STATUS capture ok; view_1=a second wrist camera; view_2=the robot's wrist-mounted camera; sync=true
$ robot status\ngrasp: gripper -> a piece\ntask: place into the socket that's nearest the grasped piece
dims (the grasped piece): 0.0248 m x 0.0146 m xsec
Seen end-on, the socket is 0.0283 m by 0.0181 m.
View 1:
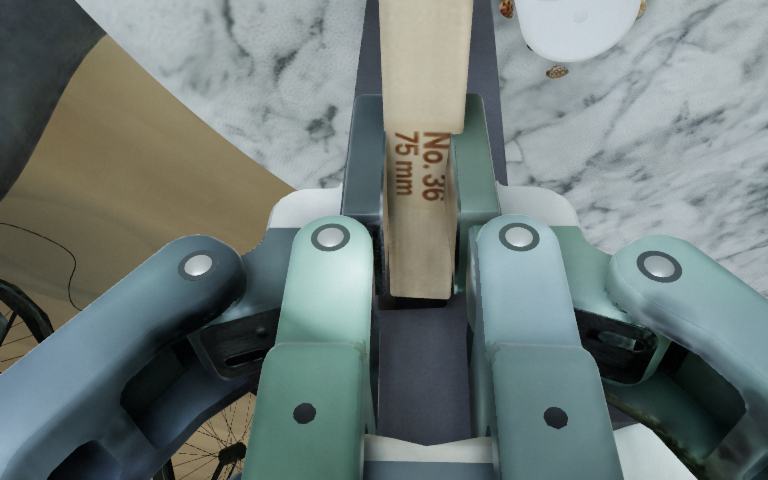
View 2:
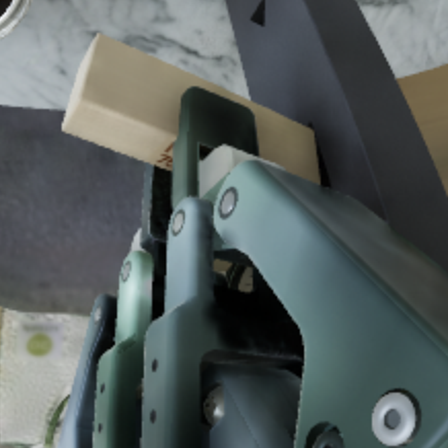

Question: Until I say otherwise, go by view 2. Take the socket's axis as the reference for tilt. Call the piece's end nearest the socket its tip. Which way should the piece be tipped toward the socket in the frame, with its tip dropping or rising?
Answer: rising
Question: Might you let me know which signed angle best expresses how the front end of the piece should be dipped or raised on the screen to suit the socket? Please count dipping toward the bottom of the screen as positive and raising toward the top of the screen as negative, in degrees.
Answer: -13.2°
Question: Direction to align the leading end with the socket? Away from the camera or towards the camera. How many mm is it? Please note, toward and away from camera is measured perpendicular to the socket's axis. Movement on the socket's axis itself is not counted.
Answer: away, 4.4 mm
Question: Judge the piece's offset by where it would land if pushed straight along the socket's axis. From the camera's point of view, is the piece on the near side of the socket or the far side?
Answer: The near side.
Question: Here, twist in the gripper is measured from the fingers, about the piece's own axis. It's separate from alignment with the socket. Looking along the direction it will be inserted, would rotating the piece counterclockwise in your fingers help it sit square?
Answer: Yes
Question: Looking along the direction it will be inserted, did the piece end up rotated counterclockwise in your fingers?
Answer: No
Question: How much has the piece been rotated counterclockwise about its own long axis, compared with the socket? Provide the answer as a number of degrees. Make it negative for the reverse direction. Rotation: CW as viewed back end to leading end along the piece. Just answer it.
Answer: -1.3
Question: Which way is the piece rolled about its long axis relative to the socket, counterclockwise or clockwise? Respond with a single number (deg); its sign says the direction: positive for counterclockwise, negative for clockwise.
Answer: -1.3
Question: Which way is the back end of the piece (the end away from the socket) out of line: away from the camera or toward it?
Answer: Toward it
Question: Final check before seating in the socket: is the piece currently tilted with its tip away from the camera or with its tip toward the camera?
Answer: It is tilted with its tip 1.9° away from the camera.
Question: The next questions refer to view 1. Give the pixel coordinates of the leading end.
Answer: (422, 261)
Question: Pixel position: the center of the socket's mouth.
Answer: (413, 262)
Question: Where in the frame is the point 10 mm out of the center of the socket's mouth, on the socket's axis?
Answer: (406, 241)
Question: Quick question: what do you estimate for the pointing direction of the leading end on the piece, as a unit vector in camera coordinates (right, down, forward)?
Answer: [0.03, 0.70, 0.71]
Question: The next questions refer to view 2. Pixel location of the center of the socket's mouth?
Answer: (307, 170)
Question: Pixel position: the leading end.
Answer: (303, 171)
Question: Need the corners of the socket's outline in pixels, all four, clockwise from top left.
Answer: (311, 120), (334, 194), (303, 221), (284, 150)
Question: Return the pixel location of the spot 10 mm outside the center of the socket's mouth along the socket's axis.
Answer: (282, 167)
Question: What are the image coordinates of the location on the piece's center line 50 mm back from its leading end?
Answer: (163, 113)
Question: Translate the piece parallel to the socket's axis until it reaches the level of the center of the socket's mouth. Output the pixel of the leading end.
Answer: (314, 173)
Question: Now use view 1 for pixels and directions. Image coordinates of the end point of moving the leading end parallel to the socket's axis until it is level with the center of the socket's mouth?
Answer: (425, 270)
